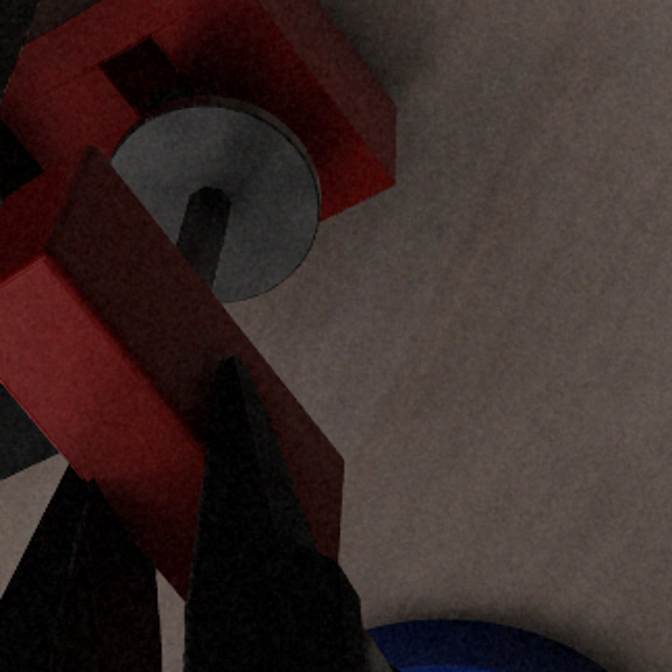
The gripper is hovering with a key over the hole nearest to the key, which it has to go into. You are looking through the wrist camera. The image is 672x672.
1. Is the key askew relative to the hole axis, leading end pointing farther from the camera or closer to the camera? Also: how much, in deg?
farther, 9°

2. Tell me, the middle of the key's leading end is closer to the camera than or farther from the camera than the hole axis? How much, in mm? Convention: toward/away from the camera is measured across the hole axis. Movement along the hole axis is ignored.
farther, 0.3 mm

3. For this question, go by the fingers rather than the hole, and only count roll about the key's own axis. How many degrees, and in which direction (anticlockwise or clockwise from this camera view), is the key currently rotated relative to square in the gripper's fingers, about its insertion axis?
13°, anticlockwise

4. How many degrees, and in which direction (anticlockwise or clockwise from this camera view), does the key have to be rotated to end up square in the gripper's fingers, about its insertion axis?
13°, clockwise

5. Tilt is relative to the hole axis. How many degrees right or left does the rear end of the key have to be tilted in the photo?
2° right.

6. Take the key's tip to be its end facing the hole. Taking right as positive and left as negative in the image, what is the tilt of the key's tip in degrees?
2°

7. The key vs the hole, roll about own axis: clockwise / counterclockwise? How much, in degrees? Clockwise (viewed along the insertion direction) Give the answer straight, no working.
counterclockwise, 2°

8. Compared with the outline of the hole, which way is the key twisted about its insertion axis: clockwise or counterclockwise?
It's twisted counterclockwise.

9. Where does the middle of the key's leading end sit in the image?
(222, 154)

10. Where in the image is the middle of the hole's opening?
(188, 128)

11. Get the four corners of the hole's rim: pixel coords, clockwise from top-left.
(101, 65), (151, 37), (272, 190), (223, 215)

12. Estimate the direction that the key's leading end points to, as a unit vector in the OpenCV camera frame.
[0.11, -0.33, 0.94]

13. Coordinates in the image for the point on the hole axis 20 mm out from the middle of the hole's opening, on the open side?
(169, 221)

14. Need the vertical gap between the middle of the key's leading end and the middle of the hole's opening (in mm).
3.7 mm

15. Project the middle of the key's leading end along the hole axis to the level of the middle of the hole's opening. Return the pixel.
(225, 137)

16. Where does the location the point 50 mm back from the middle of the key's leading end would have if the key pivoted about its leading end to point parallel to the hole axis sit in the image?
(176, 431)
